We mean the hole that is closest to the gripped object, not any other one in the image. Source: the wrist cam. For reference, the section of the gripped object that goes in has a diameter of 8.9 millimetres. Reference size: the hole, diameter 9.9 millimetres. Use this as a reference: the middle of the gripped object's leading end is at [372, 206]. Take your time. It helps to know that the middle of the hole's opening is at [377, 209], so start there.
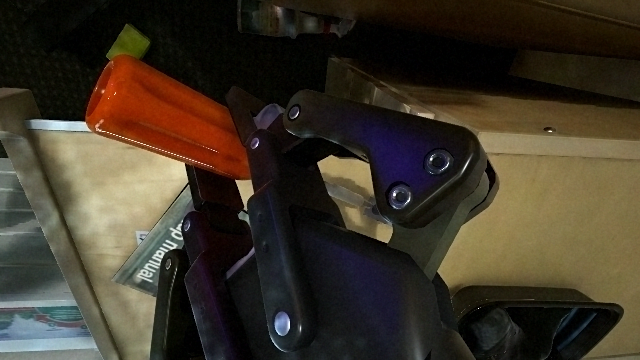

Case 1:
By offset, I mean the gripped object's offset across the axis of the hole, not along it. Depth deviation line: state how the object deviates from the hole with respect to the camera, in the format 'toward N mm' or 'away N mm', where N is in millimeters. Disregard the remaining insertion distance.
toward 2.2 mm
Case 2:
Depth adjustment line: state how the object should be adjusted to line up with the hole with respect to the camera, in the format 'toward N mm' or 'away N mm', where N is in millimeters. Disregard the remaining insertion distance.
away 2.2 mm
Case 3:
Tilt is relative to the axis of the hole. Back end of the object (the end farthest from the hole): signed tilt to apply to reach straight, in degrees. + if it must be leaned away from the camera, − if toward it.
-8°
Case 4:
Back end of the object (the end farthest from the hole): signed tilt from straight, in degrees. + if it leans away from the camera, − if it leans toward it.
8°
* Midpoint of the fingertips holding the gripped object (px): [224, 128]
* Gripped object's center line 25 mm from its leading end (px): [356, 200]
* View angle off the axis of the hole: 21°
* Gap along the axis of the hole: 17.6 mm
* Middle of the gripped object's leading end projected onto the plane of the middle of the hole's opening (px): [379, 209]
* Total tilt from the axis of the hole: 8°
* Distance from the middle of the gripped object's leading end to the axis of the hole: 2.3 mm
